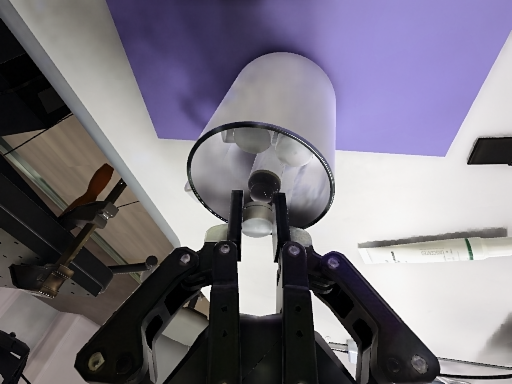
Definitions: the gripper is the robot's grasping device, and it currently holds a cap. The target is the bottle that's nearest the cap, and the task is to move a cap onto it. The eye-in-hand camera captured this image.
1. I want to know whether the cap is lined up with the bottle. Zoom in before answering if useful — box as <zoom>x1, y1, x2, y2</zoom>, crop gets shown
<zoom>210, 150, 310, 250</zoom>
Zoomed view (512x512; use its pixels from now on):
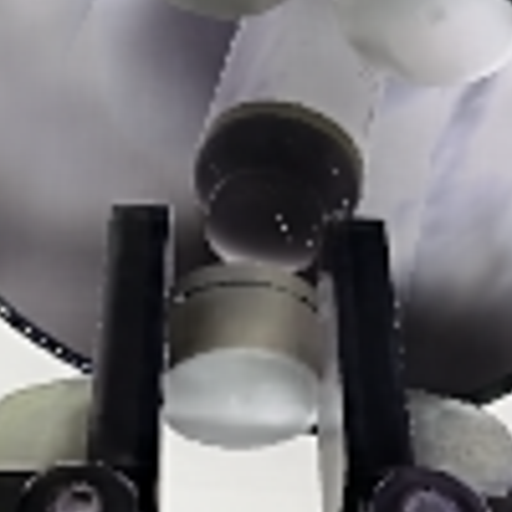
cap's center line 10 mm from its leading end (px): [240, 379]
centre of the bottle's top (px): [261, 234]
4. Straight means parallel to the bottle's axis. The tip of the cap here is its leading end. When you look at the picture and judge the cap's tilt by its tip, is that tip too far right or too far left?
The tip is too far left.
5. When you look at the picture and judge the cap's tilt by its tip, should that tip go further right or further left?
The tip should go further right.
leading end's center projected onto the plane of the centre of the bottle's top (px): [264, 227]
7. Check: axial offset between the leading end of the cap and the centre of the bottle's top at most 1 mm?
no
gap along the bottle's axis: 16.1 mm
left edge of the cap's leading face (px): [155, 307]
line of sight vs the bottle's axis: 47.0°
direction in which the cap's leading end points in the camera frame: [0.00, -0.73, 0.69]
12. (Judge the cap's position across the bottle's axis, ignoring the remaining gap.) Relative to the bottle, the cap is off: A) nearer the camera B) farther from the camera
A
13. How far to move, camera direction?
1.6 mm away from the camera.
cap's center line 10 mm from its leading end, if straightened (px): [223, 377]
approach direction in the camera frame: [0.21, -0.70, 0.69]
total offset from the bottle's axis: 1.6 mm
